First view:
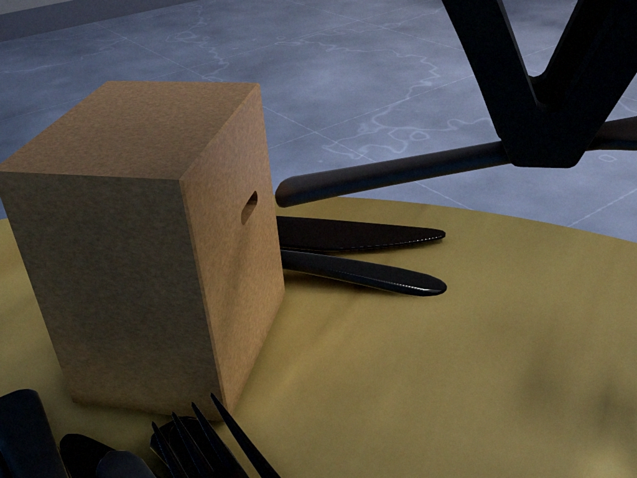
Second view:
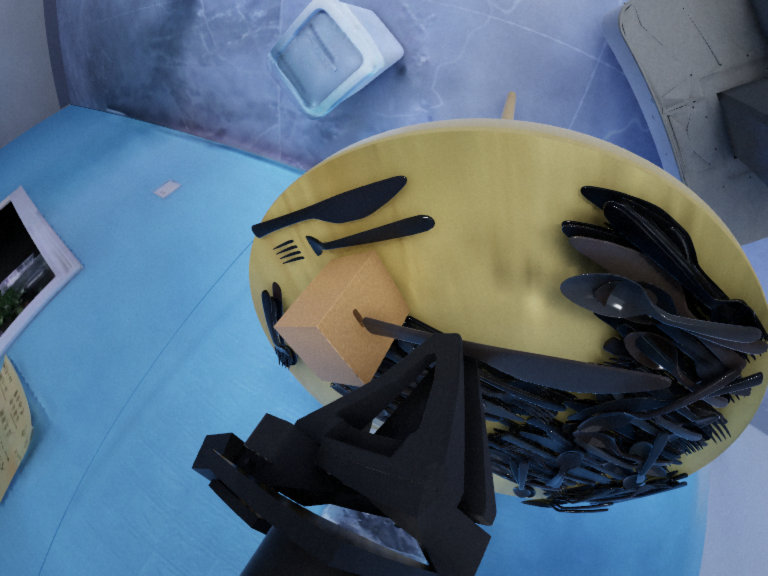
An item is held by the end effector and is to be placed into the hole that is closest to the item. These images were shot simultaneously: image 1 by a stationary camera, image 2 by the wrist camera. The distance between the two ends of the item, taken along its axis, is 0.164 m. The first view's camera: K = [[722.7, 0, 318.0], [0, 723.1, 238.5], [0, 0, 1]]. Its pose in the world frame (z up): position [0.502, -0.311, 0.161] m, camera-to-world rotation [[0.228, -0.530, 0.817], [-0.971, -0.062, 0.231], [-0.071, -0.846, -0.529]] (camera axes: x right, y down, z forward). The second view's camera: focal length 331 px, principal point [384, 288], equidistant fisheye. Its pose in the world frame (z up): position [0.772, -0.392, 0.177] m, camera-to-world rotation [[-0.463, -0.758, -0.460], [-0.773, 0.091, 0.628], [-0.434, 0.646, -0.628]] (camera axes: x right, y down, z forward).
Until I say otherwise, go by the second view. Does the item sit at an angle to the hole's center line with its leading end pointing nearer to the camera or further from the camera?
further

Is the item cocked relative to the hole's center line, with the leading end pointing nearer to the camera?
no

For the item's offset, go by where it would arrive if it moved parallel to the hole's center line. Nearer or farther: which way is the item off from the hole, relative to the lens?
Nearer

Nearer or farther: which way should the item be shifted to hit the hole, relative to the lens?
Farther

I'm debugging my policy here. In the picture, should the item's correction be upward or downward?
Upward

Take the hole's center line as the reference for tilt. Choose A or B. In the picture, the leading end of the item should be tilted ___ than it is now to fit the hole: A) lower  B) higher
A

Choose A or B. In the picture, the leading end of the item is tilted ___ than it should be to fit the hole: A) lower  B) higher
B
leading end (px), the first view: [280, 193]
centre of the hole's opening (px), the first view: [249, 207]
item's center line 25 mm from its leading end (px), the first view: [367, 177]
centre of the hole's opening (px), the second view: [359, 318]
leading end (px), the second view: [367, 325]
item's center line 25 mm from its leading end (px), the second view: [394, 331]
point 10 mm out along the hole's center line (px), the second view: [371, 317]
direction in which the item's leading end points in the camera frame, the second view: [-0.65, -0.06, 0.76]
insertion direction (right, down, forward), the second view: [-0.77, 0.09, 0.63]
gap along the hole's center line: 9.7 mm
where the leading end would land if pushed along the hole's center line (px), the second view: [355, 325]
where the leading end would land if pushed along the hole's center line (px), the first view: [246, 191]
